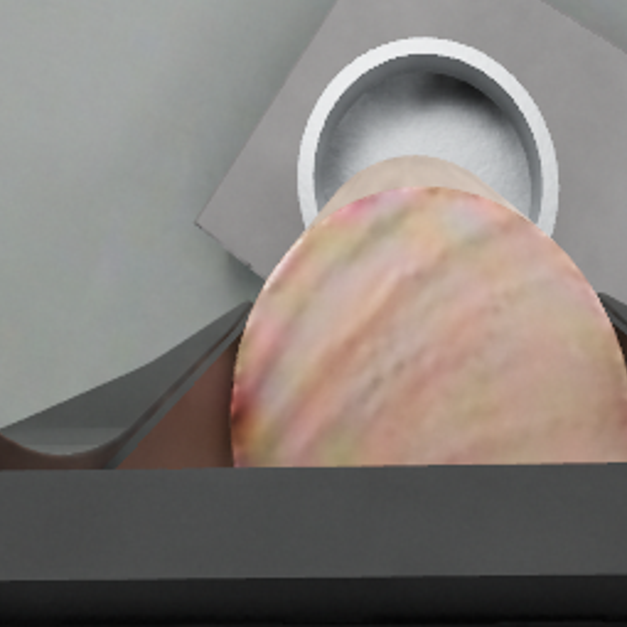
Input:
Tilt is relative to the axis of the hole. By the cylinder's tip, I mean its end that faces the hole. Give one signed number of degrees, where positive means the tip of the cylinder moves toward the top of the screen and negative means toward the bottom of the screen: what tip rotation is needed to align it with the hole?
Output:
-6

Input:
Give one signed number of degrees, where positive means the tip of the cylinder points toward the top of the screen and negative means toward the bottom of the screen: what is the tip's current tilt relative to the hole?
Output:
6

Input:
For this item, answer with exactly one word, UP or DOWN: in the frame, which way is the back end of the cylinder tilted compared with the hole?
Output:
DOWN

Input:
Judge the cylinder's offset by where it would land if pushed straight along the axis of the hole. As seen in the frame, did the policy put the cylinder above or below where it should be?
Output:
Below

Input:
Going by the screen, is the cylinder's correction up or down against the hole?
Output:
The correction is up on the screen.

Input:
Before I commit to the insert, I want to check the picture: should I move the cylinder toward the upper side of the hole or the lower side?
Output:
Move it toward the upper side in the picture.

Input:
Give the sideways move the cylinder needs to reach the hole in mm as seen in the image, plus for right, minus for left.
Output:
+2.4 mm

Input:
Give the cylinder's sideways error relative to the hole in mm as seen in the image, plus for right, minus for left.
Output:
-2.4 mm

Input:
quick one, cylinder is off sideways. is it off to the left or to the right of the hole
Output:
to the left
